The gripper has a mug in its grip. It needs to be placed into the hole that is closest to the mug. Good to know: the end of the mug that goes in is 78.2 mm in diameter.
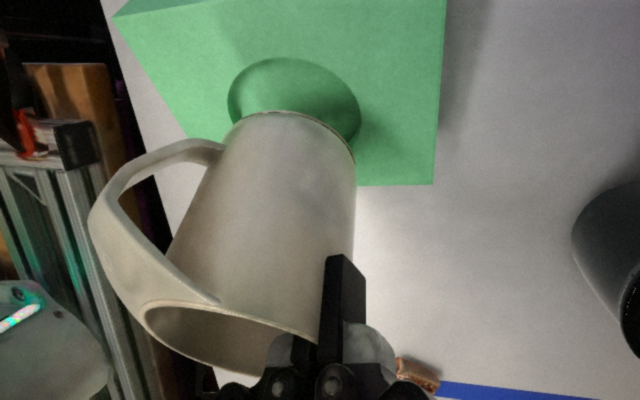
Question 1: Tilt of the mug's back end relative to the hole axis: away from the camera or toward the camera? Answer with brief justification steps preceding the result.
If it were straight, the mug would be seen about 49° from end-on
It's seen about 46° from end-on
Its back end leans 49 - 46 = 3° toward the camera, so its leading end points away from the camera
So: toward
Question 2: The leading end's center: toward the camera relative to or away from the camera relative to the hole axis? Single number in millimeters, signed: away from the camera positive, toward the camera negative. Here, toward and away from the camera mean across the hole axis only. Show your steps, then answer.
Leading end at [289, 165], hole at [293, 120]
Gap along the axis ≈ 33.7 mm
Pushed straight in, it lands at [299, 126]
Its miss has a component of 4.3 px away from the camera
Scale that way ≈ 1.22 px/mm
Offset = 4.3 / 1.22 = 3.5 mm
So: 3.5
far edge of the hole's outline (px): [282, 163]
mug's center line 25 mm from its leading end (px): [280, 198]
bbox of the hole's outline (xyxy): [227, 57, 361, 166]
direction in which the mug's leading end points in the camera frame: [0.13, -0.77, 0.63]
